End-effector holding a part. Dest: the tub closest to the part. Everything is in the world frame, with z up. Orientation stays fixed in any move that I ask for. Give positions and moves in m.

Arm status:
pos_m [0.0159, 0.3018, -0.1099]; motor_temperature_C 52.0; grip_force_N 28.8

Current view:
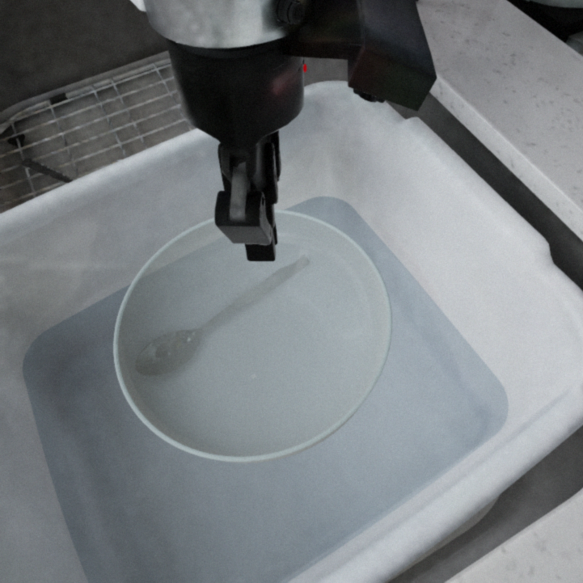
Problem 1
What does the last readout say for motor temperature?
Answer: 52.0 C
